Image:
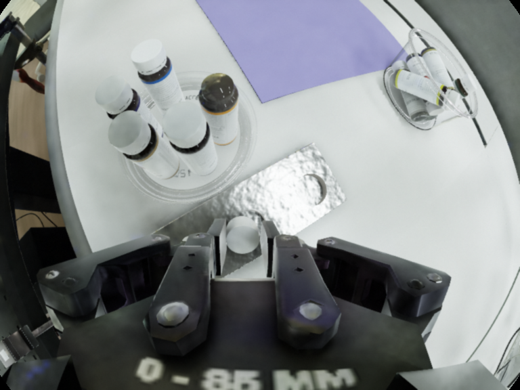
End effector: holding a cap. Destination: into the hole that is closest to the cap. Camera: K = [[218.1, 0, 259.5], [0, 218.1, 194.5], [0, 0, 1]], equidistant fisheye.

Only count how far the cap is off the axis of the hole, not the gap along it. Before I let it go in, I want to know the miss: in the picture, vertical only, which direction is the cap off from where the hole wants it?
Down

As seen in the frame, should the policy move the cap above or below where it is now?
Above

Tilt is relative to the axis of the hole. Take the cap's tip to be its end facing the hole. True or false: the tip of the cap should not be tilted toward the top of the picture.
True

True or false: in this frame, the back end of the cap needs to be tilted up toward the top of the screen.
True

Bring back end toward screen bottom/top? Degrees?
Toward screen top, 28°

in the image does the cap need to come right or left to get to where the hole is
right

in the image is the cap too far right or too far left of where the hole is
too far left

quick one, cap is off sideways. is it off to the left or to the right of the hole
to the left
